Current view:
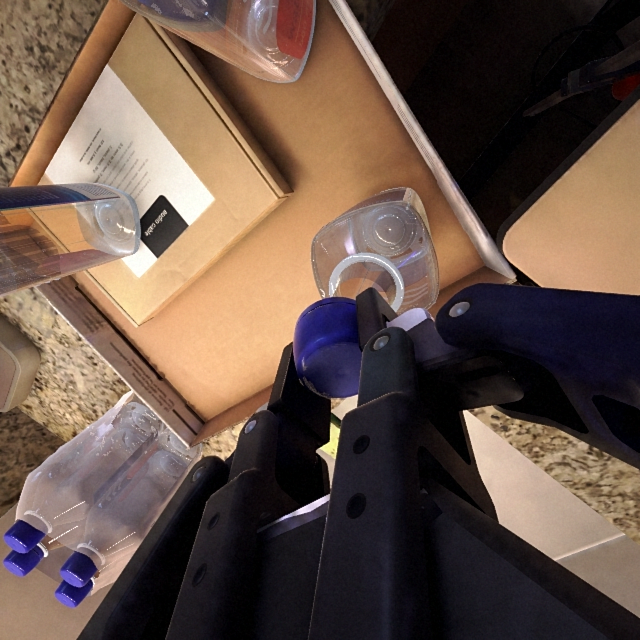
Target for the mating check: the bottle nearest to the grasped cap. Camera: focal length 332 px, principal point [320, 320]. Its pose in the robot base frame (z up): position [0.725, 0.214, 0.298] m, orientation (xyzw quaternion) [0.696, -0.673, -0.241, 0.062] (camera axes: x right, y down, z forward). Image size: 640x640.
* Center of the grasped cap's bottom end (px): [334, 329]
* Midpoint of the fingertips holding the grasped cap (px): [343, 336]
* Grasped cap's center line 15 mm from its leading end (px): [339, 357]
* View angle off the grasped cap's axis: 39°
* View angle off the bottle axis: 24°
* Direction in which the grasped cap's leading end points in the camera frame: [-0.06, -0.59, 0.80]
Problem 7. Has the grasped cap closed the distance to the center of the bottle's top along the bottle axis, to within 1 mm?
No
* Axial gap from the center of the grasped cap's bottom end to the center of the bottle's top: 13.5 mm
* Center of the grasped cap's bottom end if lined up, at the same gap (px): [353, 320]
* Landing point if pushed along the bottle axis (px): [342, 314]
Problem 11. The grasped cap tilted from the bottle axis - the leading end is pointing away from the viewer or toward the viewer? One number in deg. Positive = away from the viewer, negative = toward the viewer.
-5
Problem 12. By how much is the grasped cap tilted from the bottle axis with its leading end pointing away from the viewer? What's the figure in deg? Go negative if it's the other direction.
-5
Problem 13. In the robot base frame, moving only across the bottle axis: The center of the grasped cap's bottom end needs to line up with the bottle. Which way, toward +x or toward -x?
+x
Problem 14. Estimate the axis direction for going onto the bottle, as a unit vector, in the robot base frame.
[0.00, 0.00, -1.00]
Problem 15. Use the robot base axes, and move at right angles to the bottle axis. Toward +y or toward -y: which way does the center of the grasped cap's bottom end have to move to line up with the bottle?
-y
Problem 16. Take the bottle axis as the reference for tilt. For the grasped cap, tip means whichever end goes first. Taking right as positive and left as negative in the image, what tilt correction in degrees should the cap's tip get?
21°
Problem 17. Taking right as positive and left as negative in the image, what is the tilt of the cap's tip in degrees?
-21°
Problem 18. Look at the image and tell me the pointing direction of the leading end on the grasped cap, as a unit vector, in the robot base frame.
[0.20, 0.30, -0.93]
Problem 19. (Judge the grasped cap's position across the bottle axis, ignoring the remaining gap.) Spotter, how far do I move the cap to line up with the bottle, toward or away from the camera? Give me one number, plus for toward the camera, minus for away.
+6.6 mm
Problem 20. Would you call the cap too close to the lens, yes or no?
No
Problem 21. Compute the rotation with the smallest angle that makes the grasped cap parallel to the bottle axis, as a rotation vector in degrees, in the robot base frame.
[-18, 12, 0]
